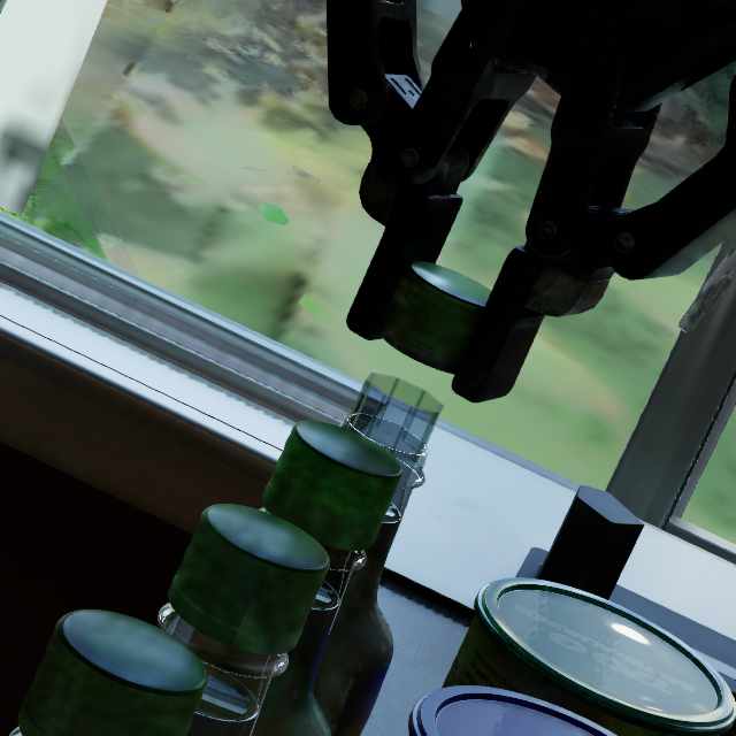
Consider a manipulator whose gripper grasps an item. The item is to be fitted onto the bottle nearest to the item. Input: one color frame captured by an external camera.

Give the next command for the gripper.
Move the item 1.8 mm closer to the camera. Then guide it straight on.
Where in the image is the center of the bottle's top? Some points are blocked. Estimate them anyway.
[405, 392]
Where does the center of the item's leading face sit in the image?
[427, 350]
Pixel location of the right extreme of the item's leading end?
[476, 373]
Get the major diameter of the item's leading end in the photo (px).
108
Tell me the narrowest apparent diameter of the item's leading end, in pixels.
28
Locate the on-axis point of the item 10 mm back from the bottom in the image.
[444, 313]
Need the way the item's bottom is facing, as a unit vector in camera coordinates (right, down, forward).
[-0.39, 0.88, 0.27]
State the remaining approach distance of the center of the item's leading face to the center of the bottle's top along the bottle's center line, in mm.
11.1 mm
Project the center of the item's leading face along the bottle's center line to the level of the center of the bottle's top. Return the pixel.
[409, 391]
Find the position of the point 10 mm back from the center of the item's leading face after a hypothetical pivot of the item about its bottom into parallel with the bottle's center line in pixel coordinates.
[443, 313]
